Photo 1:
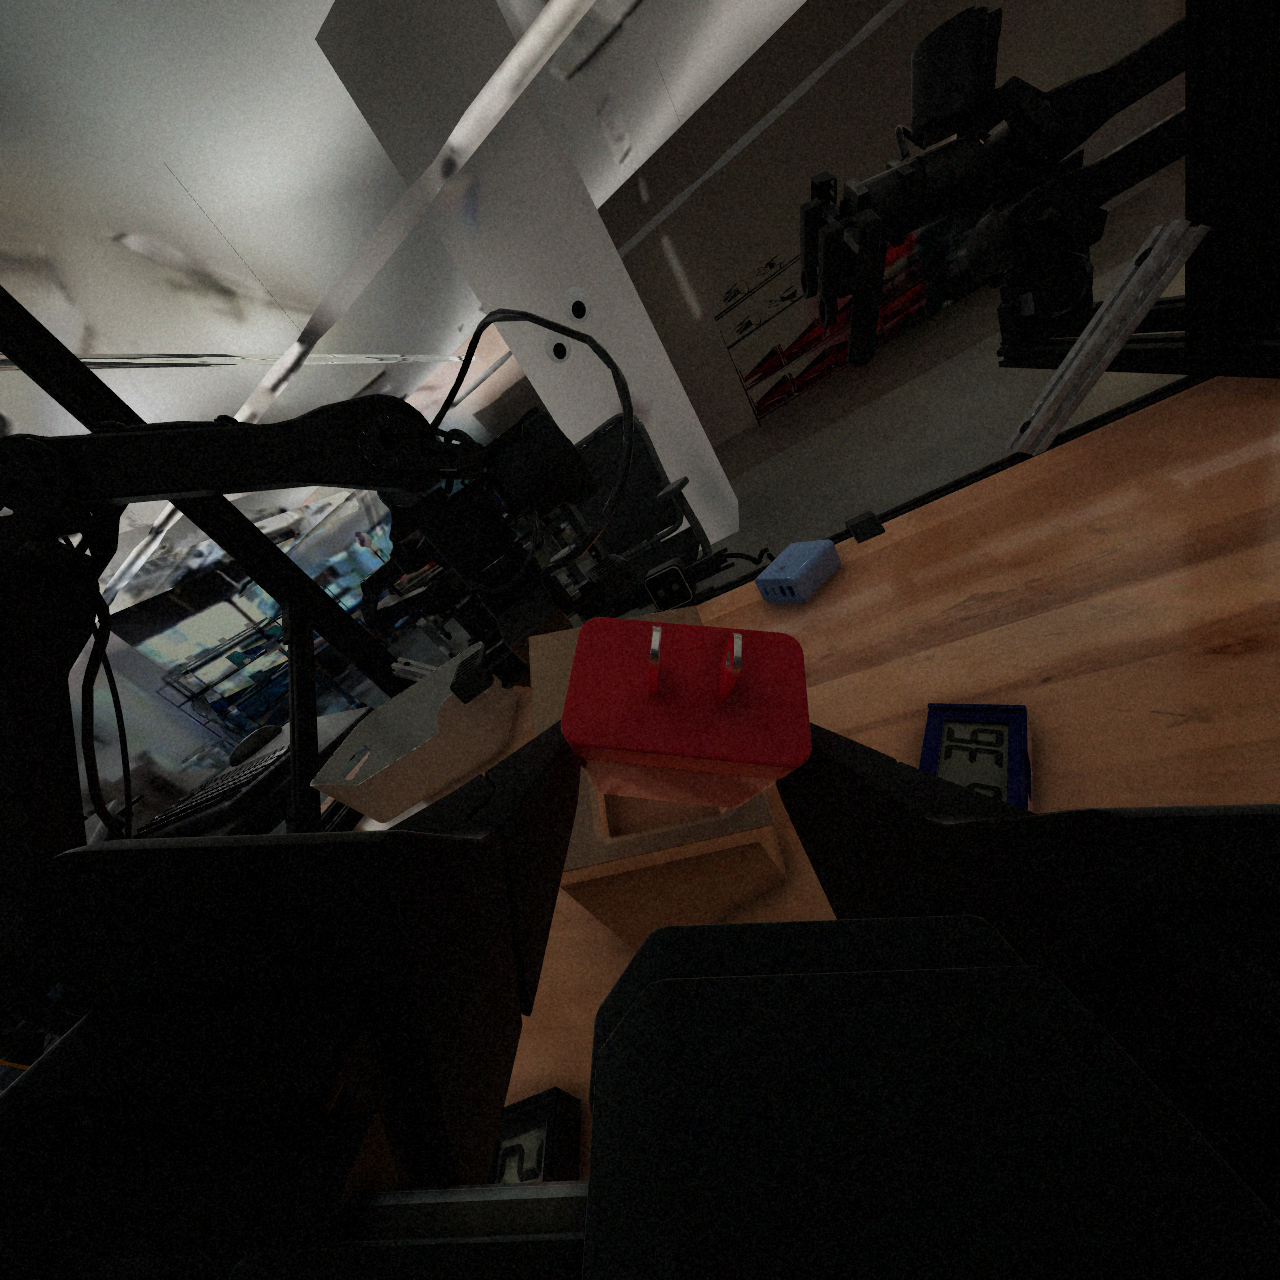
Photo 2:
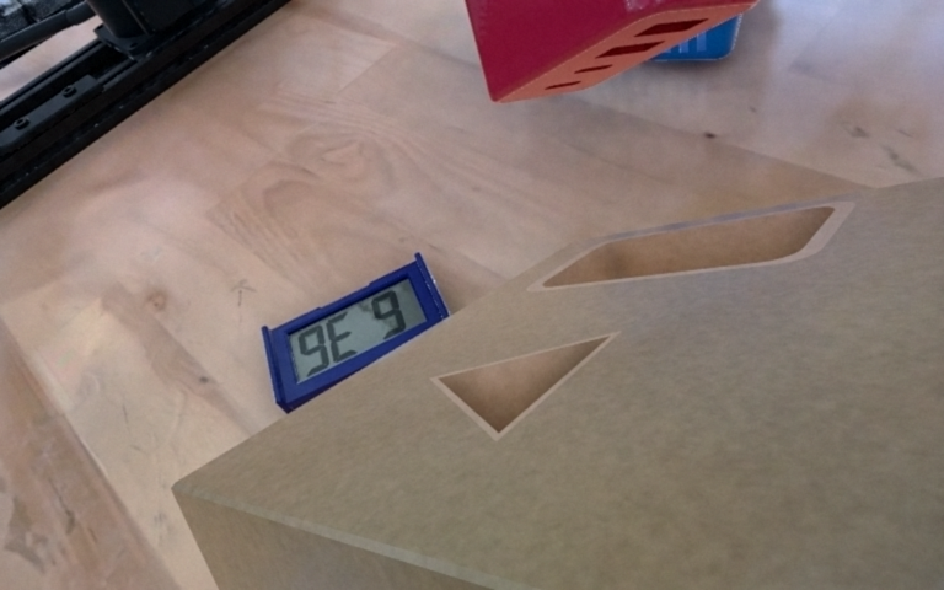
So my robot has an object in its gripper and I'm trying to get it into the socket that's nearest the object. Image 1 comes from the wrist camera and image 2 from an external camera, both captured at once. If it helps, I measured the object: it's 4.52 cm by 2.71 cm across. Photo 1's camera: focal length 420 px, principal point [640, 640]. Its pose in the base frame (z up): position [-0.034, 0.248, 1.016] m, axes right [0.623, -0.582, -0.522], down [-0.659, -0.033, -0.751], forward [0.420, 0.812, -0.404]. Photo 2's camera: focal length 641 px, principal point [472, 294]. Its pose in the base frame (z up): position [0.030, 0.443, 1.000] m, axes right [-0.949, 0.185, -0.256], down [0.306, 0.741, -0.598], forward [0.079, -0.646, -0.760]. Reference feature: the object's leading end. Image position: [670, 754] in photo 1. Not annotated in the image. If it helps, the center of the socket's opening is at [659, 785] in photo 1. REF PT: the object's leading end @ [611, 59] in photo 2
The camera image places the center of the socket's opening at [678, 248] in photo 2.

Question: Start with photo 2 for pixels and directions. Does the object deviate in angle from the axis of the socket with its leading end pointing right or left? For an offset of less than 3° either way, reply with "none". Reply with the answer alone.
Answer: none

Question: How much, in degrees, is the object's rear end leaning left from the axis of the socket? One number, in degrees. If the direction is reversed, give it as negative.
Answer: -2

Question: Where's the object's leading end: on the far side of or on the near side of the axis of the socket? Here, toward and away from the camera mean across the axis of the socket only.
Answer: Far side

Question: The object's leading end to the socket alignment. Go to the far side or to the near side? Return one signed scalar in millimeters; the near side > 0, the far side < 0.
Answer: 3.3

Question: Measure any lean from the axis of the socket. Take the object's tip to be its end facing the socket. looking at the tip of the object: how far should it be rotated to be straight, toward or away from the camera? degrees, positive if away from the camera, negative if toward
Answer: +7°

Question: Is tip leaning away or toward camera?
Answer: toward

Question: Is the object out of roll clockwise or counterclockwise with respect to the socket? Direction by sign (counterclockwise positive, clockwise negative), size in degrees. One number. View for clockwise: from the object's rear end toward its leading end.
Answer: -17

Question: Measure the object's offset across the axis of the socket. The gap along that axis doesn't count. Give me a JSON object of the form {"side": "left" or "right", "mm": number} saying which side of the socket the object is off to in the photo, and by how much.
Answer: {"side": "left", "mm": 2.8}

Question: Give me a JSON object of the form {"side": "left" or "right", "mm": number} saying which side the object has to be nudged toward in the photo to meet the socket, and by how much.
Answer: {"side": "right", "mm": 2.8}
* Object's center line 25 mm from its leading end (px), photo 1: [676, 730]
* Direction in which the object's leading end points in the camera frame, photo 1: [0.01, 0.48, 0.88]
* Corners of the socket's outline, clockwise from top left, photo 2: [532, 289], [604, 242], [840, 203], [795, 258]
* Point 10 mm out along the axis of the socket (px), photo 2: [664, 195]
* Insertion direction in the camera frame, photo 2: [0.31, 0.93, 0.21]
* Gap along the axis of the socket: 35.0 mm
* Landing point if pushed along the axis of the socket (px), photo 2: [661, 248]
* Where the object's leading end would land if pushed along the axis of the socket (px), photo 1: [670, 787]

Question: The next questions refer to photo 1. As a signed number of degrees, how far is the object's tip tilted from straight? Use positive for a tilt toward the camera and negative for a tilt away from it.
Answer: -6°

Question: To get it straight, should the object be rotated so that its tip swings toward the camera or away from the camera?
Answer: Toward the camera
